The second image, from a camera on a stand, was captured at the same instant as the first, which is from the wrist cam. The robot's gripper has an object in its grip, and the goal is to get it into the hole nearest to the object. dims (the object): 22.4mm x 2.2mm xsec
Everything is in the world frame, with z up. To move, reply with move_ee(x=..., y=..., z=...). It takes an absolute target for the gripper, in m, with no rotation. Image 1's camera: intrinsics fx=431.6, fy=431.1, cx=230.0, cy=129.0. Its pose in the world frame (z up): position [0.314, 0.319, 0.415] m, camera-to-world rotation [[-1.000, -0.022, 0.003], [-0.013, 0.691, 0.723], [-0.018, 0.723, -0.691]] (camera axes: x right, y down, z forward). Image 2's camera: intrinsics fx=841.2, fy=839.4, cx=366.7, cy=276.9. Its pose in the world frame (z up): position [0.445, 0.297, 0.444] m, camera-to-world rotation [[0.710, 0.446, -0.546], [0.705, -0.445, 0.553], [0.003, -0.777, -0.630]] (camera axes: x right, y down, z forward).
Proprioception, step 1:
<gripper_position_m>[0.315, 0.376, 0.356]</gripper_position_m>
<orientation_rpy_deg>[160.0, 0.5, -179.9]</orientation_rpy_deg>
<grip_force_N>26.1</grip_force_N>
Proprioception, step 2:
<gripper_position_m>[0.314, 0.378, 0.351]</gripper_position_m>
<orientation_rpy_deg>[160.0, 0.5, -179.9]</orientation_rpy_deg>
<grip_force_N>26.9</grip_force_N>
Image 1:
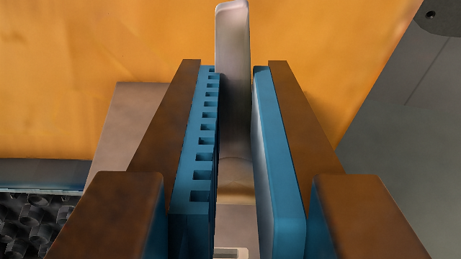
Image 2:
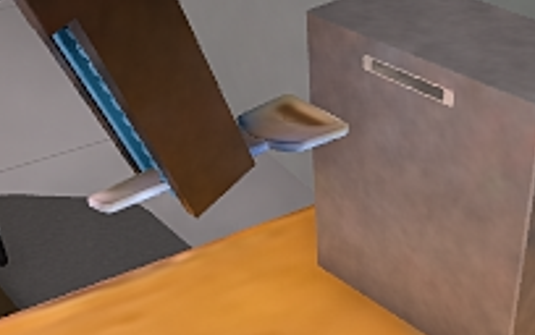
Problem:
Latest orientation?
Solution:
[160.0, 0.5, -179.9]

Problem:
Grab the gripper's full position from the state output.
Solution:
[0.314, 0.378, 0.351]

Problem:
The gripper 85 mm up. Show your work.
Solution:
Now at [0.314, 0.378, 0.351]
Move by [0.000, 0.000, 0.085]
x: 0.314 + 0.000 = 0.314
y: 0.378 + 0.000 = 0.378
z: 0.351 + 0.085 = 0.436
Answer: move_ee(x=0.314, y=0.378, z=0.436)

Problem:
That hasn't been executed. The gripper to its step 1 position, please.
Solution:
move_ee(x=0.315, y=0.376, z=0.356)
